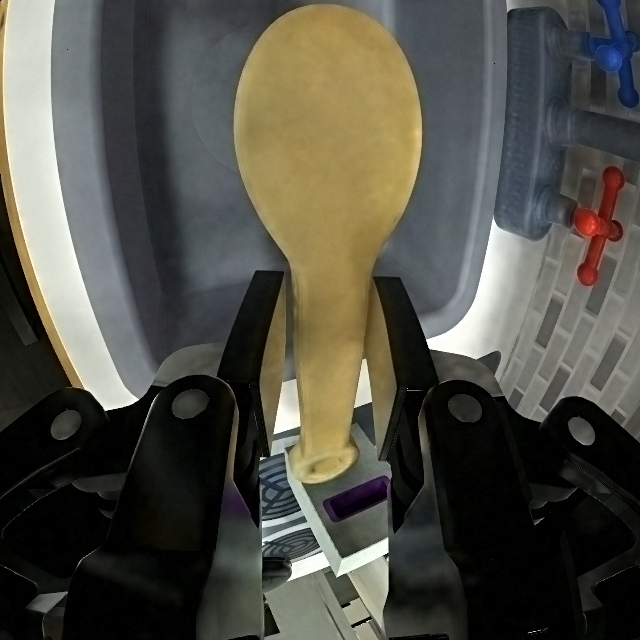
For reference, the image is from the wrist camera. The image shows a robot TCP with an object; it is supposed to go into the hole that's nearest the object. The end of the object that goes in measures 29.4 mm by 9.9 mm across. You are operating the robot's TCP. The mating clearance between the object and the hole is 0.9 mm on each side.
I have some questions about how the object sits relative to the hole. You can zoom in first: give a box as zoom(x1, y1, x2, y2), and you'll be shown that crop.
zoom(100, 250, 460, 610)
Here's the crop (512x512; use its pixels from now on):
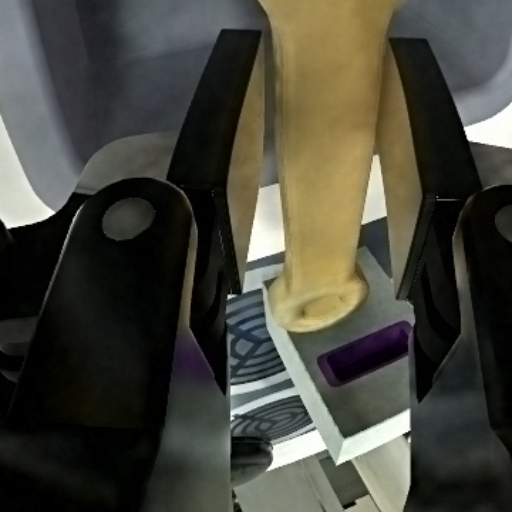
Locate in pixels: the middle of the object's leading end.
(317, 318)
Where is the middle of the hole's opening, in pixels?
(371, 352)
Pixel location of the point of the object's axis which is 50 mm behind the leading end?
(321, 218)
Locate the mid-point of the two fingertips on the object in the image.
(319, 82)
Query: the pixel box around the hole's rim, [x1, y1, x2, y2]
[324, 323, 416, 382]
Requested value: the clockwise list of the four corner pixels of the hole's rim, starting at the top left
(324, 356), (399, 323), (416, 347), (339, 382)
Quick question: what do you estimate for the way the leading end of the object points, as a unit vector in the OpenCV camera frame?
[-0.01, 0.83, 0.56]
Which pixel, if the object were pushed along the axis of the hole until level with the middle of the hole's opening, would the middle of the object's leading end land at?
(316, 349)
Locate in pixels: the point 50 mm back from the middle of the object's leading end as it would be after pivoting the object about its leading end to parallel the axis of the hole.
(322, 211)
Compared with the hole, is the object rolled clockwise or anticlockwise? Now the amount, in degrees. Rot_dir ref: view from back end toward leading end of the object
clockwise, 7 degrees
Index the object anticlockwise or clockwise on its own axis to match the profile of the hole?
anticlockwise
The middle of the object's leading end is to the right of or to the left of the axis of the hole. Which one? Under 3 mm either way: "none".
left
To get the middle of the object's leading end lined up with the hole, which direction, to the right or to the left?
right
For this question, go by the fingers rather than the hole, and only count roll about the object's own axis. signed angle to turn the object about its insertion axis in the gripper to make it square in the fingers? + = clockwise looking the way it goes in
+18°
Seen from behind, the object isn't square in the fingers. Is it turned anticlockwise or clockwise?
anticlockwise
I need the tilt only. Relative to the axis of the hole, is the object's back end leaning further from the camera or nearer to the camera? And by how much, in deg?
nearer, 2 degrees
